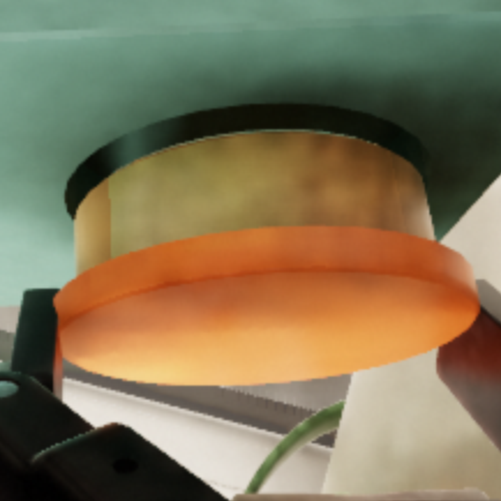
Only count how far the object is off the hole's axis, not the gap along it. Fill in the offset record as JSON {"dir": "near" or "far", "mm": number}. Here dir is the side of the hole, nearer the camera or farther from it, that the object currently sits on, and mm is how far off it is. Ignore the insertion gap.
{"dir": "far", "mm": 3.7}
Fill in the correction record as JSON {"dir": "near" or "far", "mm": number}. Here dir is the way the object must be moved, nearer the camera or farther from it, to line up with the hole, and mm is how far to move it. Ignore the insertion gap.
{"dir": "near", "mm": 3.7}
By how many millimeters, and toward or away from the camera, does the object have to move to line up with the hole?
3.7 mm toward the camera.
